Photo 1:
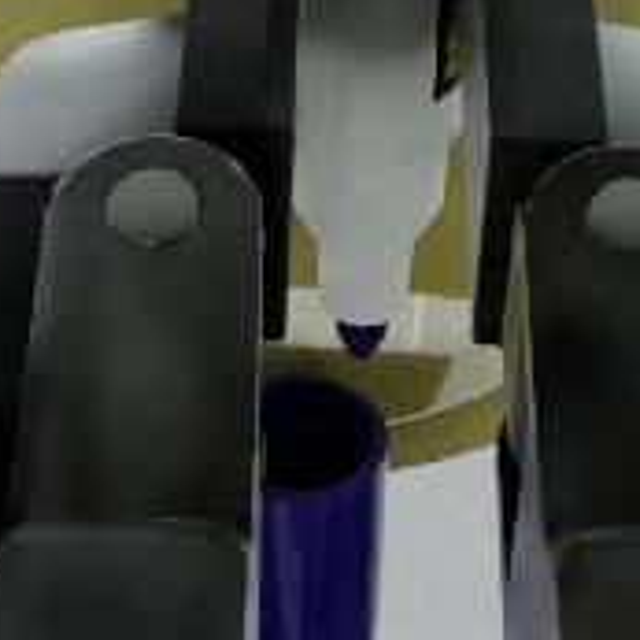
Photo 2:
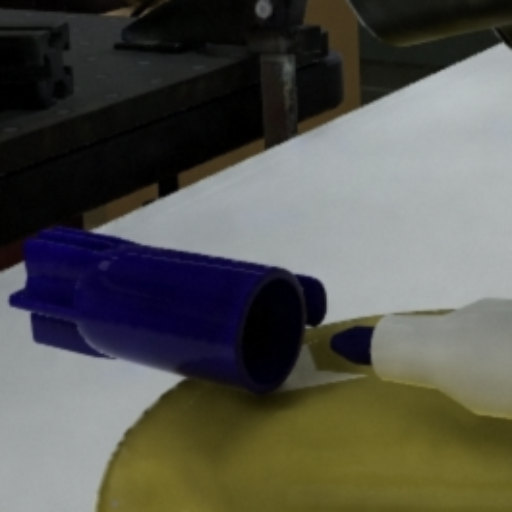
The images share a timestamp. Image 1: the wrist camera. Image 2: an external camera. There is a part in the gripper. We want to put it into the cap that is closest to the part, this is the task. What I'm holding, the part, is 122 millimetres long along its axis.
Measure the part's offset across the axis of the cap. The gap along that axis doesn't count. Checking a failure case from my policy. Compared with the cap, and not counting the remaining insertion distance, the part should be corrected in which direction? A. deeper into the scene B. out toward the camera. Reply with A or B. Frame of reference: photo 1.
A

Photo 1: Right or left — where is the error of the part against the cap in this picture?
Right

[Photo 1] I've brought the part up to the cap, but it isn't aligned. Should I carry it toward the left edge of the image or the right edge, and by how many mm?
The left edge, 5.2 mm

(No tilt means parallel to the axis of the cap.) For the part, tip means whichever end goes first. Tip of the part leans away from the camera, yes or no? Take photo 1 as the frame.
Yes
